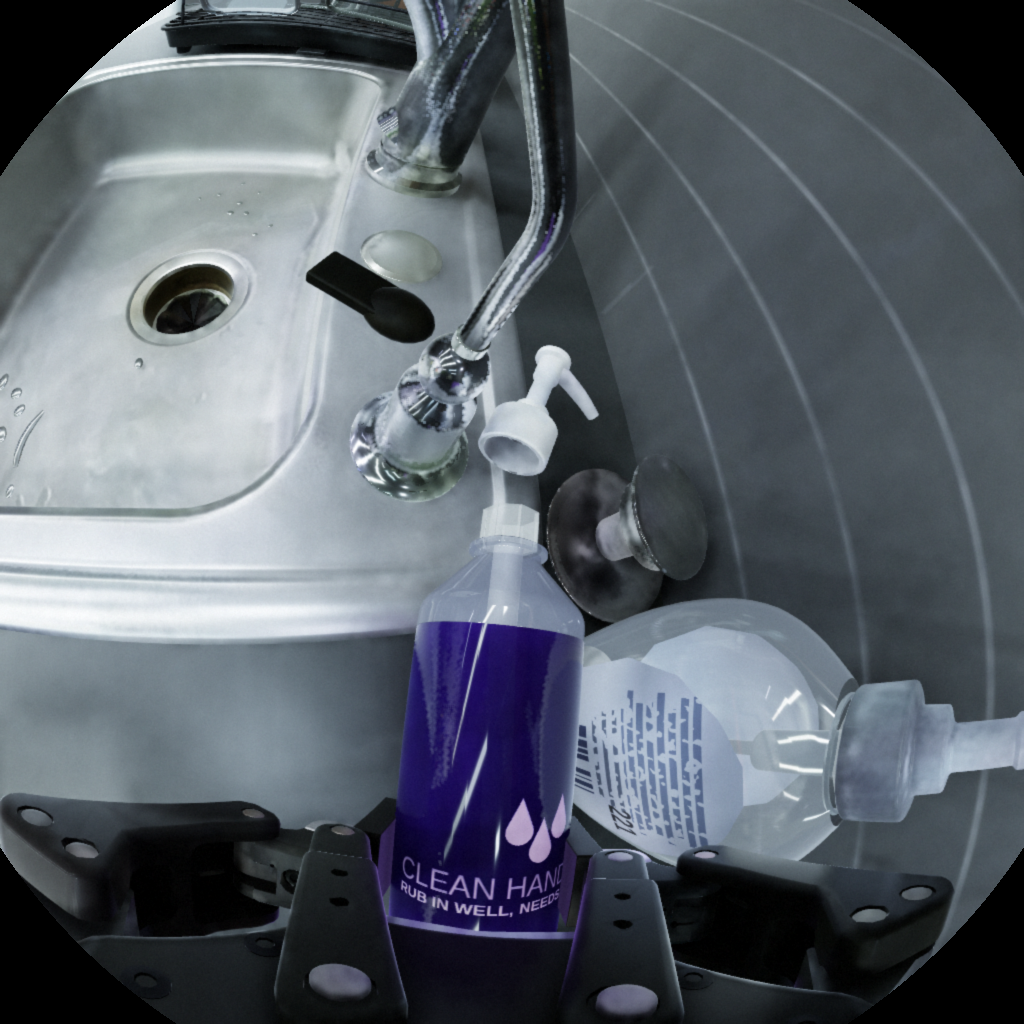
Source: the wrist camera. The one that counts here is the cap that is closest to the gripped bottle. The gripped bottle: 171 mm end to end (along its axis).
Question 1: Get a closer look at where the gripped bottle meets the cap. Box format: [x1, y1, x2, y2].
[330, 390, 690, 750]
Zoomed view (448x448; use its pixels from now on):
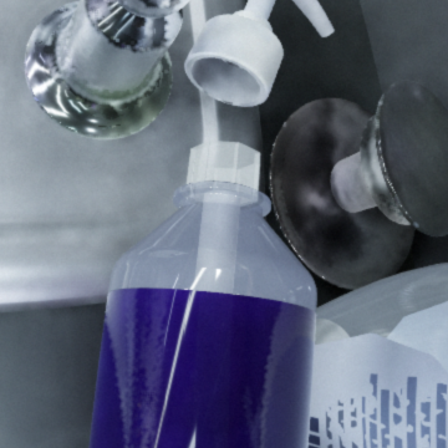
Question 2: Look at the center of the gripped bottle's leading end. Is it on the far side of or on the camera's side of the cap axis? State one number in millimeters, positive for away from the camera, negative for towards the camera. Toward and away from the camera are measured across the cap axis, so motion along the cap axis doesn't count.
0.5
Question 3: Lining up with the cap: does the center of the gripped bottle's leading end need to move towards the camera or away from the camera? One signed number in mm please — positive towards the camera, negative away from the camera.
0.5
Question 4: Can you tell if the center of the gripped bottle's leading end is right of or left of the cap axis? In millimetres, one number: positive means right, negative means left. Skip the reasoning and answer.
7.9
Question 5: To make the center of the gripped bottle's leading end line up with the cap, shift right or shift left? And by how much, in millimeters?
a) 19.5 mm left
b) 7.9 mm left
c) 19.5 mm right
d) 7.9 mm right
b
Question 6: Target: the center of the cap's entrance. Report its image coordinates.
(225, 81)
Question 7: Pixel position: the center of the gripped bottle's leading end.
(226, 156)
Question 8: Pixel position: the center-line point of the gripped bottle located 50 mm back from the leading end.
(206, 358)
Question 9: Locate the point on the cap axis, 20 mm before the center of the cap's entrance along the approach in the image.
(197, 144)
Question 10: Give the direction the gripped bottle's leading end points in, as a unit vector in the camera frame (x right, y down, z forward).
[0.09, -0.90, 0.43]
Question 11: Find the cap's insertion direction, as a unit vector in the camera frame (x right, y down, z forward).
[0.35, -0.84, 0.41]
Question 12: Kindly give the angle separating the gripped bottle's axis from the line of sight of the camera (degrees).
65°
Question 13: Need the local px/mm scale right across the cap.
3.7
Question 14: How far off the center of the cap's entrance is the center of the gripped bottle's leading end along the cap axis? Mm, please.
19.9 mm
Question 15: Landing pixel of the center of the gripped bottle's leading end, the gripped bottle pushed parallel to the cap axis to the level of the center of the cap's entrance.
(252, 94)
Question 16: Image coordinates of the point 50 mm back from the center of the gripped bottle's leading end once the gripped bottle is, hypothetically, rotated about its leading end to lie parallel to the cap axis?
(148, 344)
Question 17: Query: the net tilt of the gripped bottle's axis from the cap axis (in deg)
15°
